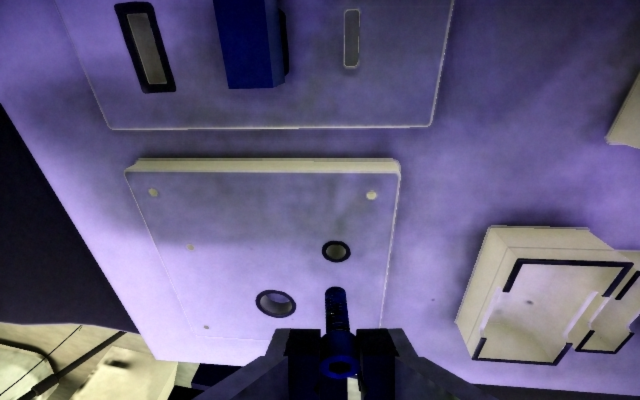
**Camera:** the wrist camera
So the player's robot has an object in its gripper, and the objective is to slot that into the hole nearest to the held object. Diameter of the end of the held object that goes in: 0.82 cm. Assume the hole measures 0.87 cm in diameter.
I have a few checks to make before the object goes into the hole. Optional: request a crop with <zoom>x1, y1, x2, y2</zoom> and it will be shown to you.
<zoom>260, 230, 430, 400</zoom>
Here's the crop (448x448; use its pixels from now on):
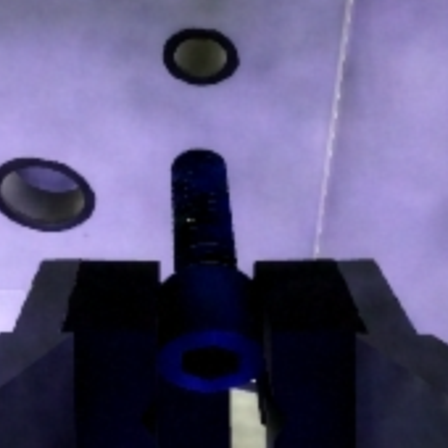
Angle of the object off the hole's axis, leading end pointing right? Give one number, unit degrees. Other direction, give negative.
-4.5
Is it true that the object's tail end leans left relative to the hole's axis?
No
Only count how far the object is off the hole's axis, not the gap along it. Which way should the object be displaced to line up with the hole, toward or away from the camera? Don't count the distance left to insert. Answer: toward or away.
toward
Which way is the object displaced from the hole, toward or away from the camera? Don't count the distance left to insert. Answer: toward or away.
away
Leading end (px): (198, 165)
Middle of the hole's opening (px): (200, 57)
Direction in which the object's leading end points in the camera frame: [0.00, -0.49, 0.87]
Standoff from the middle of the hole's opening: 18.1 mm
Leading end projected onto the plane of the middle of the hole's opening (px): (201, 81)
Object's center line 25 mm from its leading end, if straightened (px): (191, 335)
